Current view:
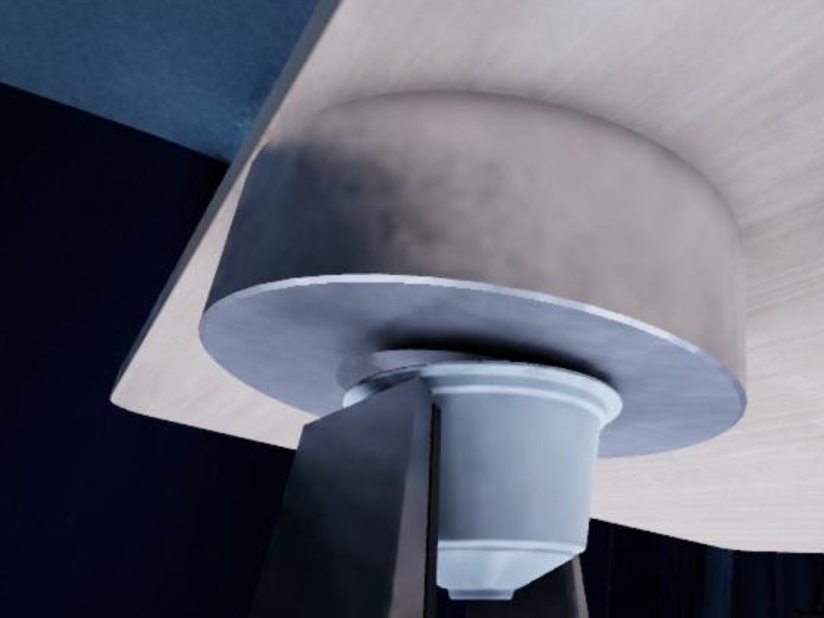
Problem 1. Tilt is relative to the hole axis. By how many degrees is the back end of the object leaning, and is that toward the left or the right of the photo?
7°, toward the right.
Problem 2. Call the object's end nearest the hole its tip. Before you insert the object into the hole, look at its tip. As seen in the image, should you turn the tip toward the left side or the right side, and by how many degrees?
The right side, 7 degrees
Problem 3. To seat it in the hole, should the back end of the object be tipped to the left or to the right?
left
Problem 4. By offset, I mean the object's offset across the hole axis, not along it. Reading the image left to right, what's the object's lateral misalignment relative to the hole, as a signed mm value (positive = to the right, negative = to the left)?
+2.7 mm
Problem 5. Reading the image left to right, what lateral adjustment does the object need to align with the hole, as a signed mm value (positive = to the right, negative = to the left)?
-2.7 mm
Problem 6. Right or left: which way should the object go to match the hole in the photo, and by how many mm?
Left, 2.7 mm
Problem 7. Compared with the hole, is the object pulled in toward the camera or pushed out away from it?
Pulled in
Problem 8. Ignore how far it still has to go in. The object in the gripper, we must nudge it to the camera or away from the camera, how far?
Away from the camera, 13.6 mm.
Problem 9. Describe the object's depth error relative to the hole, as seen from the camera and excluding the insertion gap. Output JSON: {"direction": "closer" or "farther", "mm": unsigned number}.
{"direction": "closer", "mm": 13.6}
